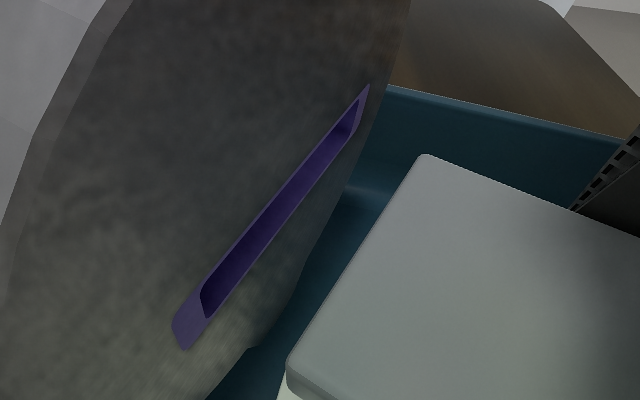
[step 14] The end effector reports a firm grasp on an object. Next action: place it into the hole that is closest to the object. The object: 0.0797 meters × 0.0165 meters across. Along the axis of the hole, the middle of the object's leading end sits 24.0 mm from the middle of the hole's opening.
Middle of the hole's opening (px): [296, 190]
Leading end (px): [363, 248]
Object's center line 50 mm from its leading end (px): [552, 344]
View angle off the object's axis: 81°
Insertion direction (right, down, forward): [-0.87, -0.45, 0.20]
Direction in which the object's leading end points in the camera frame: [-0.86, -0.41, 0.31]
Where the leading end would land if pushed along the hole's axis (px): [289, 208]
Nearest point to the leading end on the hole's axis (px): [372, 230]
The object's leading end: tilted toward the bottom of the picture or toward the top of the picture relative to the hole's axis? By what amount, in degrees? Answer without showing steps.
Down, 1°
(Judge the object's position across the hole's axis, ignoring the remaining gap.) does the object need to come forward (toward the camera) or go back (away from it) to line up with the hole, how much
forward, 2.5 mm
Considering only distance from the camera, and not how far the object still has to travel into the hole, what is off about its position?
It is too far from the camera
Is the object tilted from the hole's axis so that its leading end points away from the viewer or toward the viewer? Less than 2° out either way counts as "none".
Away
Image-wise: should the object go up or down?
Up
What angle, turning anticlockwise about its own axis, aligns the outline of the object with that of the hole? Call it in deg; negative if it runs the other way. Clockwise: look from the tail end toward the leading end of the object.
1
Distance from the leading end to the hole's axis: 6.0 mm
